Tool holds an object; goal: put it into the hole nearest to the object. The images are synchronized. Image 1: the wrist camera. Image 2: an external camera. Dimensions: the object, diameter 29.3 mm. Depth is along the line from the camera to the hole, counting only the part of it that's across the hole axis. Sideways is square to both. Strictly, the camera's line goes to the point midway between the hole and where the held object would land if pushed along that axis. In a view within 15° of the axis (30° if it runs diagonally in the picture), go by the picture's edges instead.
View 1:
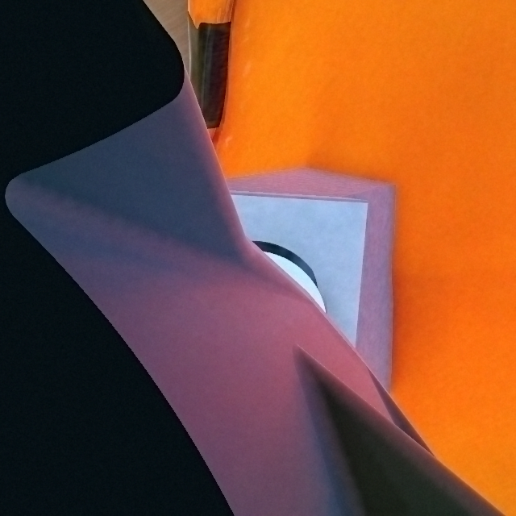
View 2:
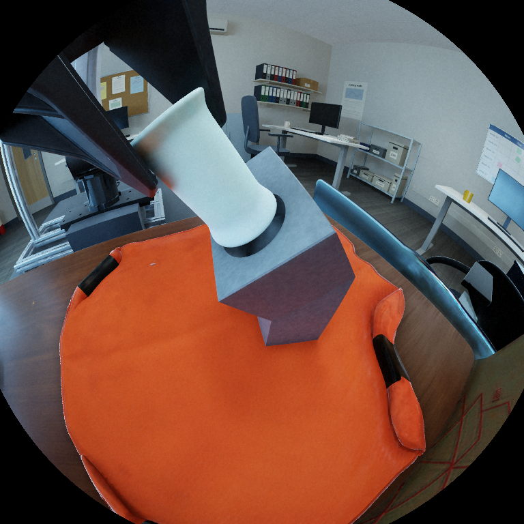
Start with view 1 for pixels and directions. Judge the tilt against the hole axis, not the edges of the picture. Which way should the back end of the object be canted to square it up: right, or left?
It should be canted right.

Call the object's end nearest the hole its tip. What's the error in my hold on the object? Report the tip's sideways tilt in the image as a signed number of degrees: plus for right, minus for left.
7°

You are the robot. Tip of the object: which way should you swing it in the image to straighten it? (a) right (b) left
b
